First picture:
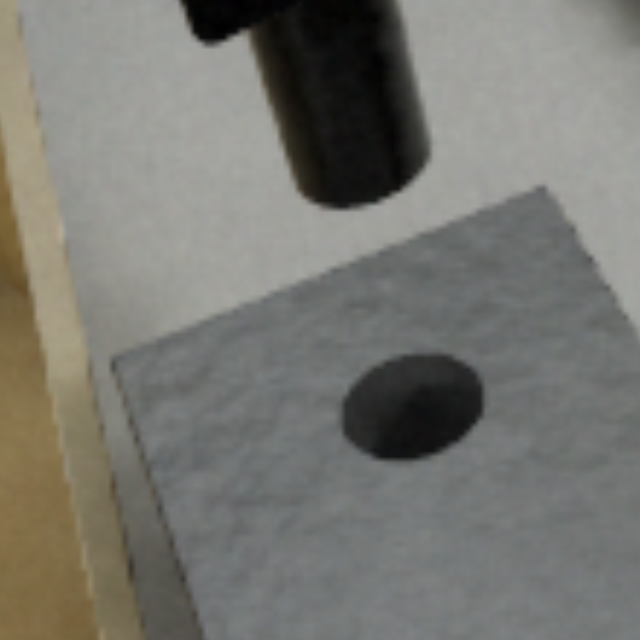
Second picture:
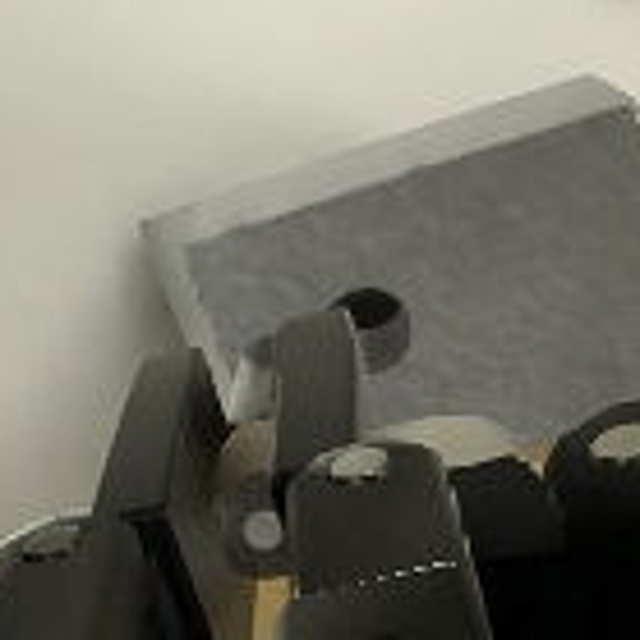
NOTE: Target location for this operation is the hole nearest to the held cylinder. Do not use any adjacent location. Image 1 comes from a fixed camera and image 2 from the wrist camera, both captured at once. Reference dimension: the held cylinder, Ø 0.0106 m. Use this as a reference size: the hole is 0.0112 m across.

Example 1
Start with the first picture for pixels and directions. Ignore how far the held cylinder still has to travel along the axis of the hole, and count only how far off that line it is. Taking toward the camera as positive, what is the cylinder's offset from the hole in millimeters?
-9.9 mm

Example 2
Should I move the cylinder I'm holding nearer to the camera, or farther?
I should move it nearer.
